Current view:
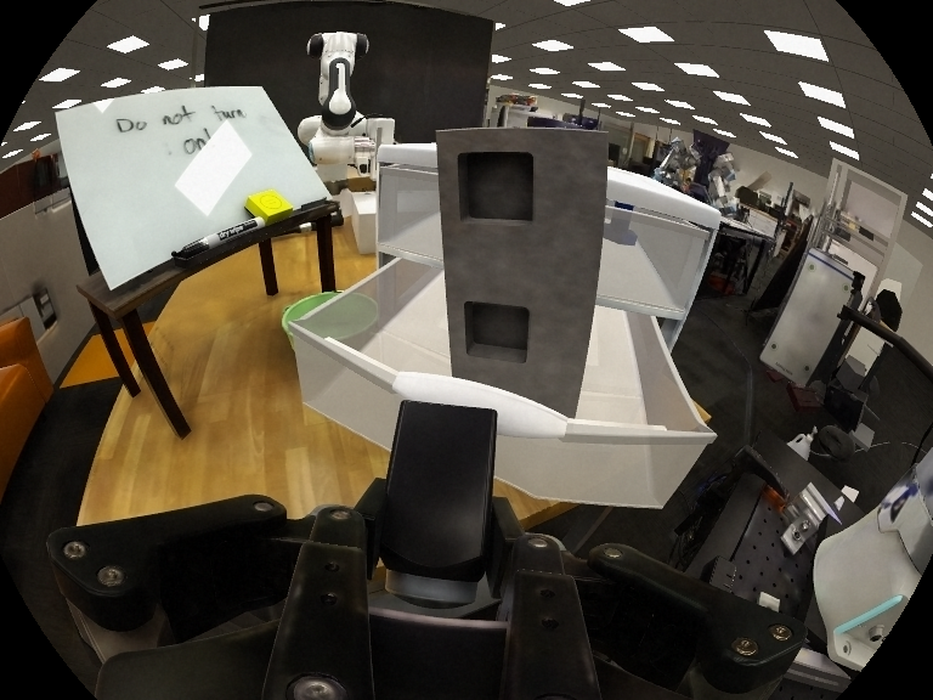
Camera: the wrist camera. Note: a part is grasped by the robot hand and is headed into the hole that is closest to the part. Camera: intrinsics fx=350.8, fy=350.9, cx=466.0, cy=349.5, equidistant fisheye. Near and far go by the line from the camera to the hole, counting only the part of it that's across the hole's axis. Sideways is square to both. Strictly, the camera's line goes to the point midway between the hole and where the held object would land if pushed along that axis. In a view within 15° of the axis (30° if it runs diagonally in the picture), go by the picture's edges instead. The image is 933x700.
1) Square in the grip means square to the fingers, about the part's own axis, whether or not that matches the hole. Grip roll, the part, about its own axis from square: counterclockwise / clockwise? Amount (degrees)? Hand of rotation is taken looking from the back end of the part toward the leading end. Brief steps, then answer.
Across its leading end, its midline runs from (407, 418) to (495, 428)
Square in the fingers, that would run from (406, 416) to (494, 430)
So it's rolled about 8° counterclockwise
So: Counterclockwise, 8 deg
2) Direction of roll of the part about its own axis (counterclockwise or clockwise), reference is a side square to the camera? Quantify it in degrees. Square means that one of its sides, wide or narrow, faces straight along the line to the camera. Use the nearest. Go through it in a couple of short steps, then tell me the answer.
Across its leading end, its midline runs from (407, 418) to (495, 428)
Square to the camera, that would run from (406, 416) to (494, 429)
So it's rolled about 6° counterclockwise
So: Counterclockwise, 6 deg
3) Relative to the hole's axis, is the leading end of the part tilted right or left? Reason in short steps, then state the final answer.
Leading end at (450, 423)
50 mm back along its center line: (432, 550)
If it were straight, that would be at (396, 529)
The difference has a component of 44.1 px right
At about 3.04 px/mm, that's 44.1 / 3.04 = 14.5 mm
Its back end leans asin(14.5 / 50) = 17° that way, so its leading end points left
So: Left
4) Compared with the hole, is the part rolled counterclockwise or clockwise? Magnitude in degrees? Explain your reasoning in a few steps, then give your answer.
Across its leading end, its midline runs from (407, 418) to (495, 428)
Matched to the hole, that would run from (408, 420) to (495, 426)
So it's rolled about 6° clockwise
So: Clockwise, 6 deg
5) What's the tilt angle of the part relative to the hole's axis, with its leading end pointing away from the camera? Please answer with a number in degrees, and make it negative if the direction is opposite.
-17
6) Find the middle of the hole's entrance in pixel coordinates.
(496, 333)
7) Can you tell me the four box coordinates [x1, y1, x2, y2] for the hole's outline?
[463, 300, 529, 364]
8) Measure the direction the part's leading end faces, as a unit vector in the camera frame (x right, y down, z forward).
[0.11, -0.81, 0.58]
